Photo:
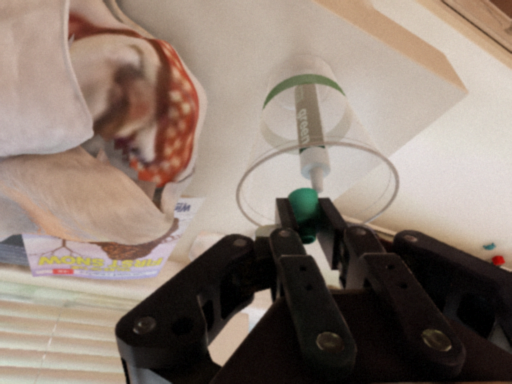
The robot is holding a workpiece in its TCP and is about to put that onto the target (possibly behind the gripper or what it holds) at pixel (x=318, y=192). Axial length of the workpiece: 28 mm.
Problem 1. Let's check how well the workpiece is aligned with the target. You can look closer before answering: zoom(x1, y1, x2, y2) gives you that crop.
zoom(240, 170, 340, 270)
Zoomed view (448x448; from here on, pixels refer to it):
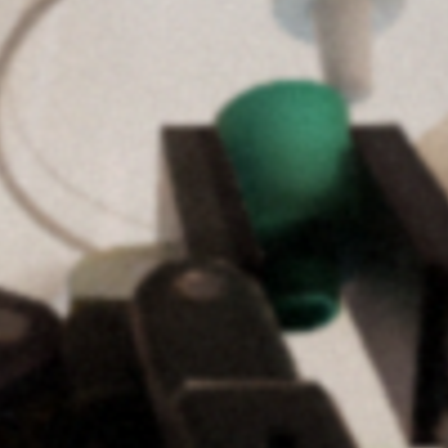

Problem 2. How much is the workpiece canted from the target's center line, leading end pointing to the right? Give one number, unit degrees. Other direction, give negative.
0

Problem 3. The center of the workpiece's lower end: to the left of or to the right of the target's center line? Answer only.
left

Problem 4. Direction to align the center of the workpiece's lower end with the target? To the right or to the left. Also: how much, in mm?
9.2 mm right

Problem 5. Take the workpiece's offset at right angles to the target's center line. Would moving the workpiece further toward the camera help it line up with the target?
No

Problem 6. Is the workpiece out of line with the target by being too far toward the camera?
Yes
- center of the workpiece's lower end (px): [278, 117]
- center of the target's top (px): [351, 101]
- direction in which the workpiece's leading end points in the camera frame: [0.01, -0.81, 0.59]
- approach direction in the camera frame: [0.01, -0.81, 0.59]
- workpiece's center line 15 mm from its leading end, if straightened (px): [288, 220]
